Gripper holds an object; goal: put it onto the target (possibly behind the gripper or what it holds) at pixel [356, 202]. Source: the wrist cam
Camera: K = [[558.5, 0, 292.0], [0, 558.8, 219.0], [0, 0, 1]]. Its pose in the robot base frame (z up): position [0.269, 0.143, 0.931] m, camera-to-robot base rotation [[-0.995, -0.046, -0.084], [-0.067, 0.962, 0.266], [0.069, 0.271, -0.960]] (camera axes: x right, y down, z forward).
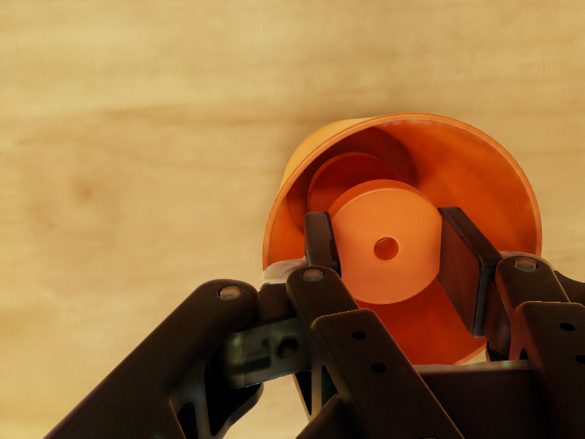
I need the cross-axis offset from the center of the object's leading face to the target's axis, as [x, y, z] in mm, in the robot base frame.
[-1.5, 0.9, 0.0]
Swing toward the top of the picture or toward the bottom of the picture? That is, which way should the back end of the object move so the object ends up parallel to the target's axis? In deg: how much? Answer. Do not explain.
Up, 2.9 deg
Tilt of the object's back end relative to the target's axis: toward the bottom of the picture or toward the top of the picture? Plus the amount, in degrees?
Down, 2.9 deg
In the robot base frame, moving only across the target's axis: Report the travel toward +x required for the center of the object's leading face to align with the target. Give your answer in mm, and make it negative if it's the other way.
-1.5
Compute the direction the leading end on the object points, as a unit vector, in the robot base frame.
[-0.03, -0.05, -1.00]
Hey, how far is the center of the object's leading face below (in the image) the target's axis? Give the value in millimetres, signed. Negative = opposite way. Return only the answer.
-1.0
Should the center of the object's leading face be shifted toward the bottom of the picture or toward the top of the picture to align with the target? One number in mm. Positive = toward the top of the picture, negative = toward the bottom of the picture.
-1.0
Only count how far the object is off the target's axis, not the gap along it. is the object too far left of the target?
yes
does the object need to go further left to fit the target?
no
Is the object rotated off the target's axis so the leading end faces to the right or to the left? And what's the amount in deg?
Right, 1.9 deg
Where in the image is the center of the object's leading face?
(379, 236)
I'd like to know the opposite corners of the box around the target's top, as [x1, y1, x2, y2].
[309, 156, 403, 247]
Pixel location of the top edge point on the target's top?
(358, 155)
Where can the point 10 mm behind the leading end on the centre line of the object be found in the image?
(385, 248)
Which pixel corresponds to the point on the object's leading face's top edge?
(382, 178)
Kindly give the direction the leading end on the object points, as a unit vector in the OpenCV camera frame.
[-0.04, -0.32, 0.95]
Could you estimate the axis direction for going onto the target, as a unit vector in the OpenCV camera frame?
[-0.07, -0.27, 0.96]
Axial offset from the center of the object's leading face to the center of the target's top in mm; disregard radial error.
47.4 mm
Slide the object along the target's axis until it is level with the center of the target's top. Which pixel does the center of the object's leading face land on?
(353, 200)
